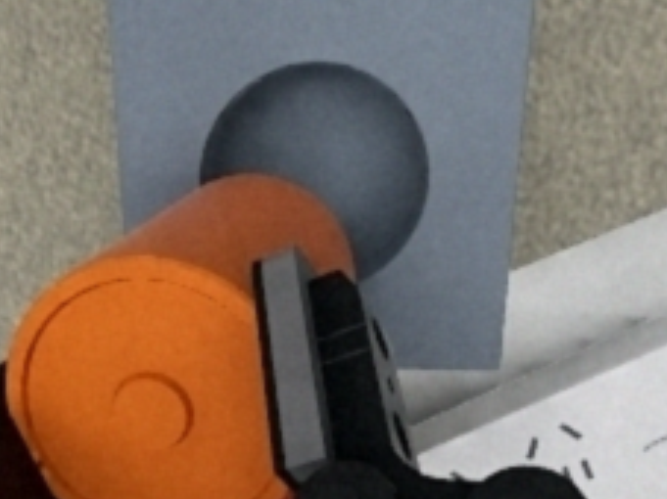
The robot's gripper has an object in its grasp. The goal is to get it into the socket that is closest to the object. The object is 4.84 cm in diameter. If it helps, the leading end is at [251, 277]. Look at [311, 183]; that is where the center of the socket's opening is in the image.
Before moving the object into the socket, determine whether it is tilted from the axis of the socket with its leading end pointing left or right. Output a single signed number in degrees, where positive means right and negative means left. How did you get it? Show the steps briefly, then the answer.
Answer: Leading end at [251, 277]
50 mm back along its center line: [199, 346]
If it were straight, that would be at [225, 342]
The difference has a component of 26.1 px left
At about 5.41 px/mm, that's 26.1 / 5.41 = 4.8 mm
Its rear end leans asin(4.8 / 50) = 6° that way, so its leading end points right
Answer: 6
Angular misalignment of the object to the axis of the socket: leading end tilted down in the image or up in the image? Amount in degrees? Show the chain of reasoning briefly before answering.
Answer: Leading end at [251, 277]
50 mm back along its center line: [199, 346]
If it were straight, that would be at [225, 342]
The difference has a component of 5.7 px down in the image
At about 5.17 px/mm, that's 5.7 / 5.17 = 1.1 mm
Its rear end leans asin(1.1 / 50) = 1° that way, so its leading end points up in the image
Answer: Up, 1°
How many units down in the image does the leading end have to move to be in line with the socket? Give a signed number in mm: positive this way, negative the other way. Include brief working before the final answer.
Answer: Leading end at [251, 277], socket at [311, 183]
Gap along the axis ≈ 5.7 mm
Pushed straight in, it lands at [253, 271]
Its miss has a component of 90.3 px down in the image
Scale that way ≈ 4.2 px/mm
Offset = 90.3 / 4.2 = 21.5 mm
Answer: -21.5
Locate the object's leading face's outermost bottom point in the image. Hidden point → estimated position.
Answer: [249, 372]
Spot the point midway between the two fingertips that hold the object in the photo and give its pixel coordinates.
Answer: [156, 364]
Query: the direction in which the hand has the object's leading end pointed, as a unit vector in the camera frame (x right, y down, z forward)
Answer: [0.25, -0.37, 0.89]
